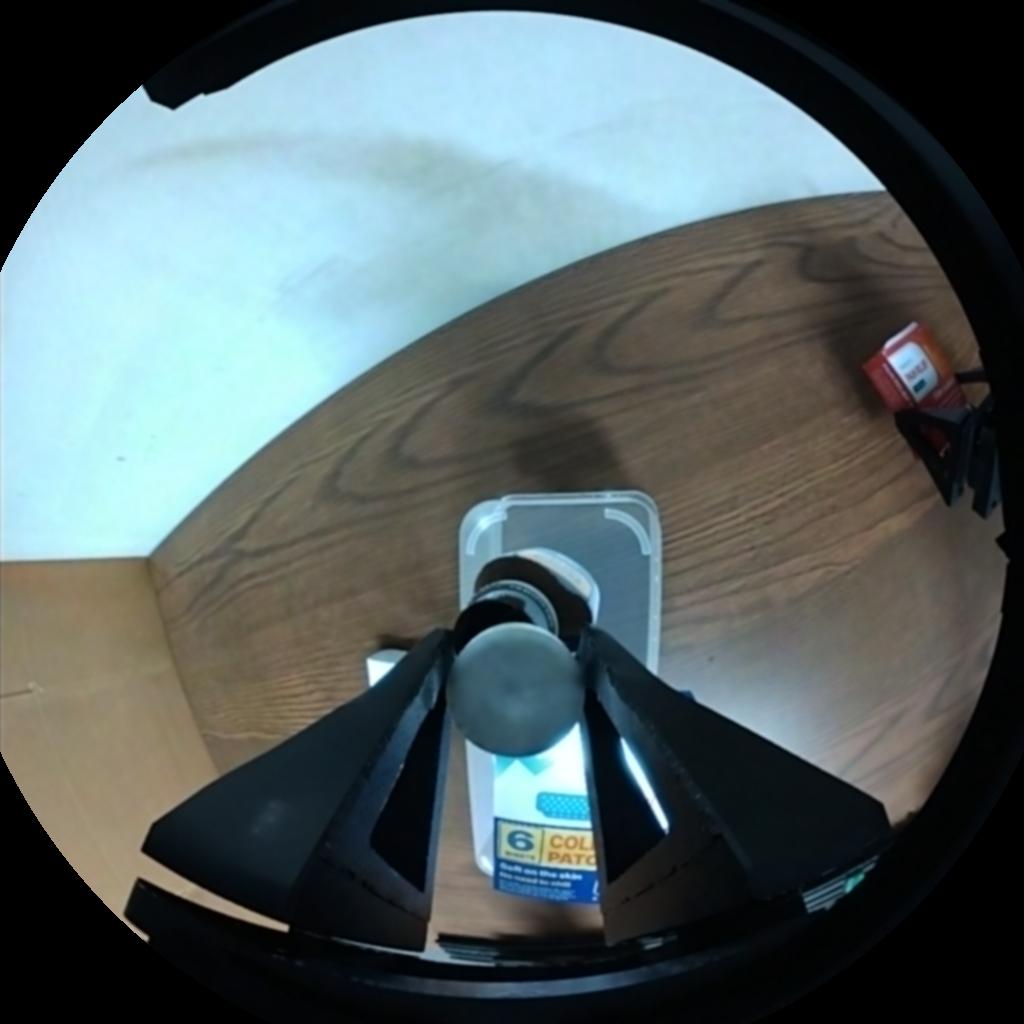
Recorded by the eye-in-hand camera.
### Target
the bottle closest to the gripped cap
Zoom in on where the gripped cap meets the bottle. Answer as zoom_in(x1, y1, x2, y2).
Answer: zoom_in(400, 510, 640, 750)
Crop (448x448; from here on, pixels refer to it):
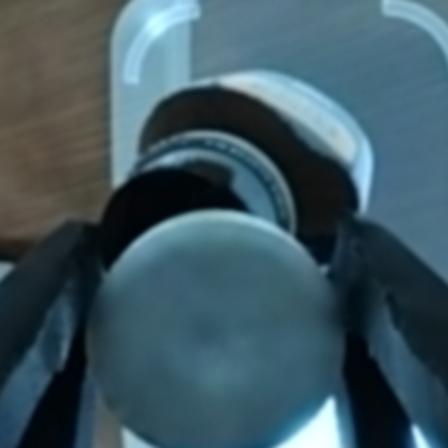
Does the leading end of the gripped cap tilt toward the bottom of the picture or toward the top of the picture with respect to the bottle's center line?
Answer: Down
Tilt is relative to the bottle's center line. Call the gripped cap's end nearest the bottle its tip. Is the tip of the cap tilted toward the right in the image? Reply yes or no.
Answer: no
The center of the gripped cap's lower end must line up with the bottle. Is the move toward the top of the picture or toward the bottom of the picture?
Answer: Up
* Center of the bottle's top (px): [173, 248]
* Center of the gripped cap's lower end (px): [215, 321]
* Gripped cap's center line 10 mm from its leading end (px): [215, 338]
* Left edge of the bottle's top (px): [94, 240]
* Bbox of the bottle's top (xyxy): [94, 165, 258, 326]
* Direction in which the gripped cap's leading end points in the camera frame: [0.01, 0.23, 0.97]
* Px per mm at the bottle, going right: 6.6
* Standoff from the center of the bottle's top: 9.0 mm
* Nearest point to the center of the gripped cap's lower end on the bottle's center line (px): [152, 267]
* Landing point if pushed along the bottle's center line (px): [231, 298]
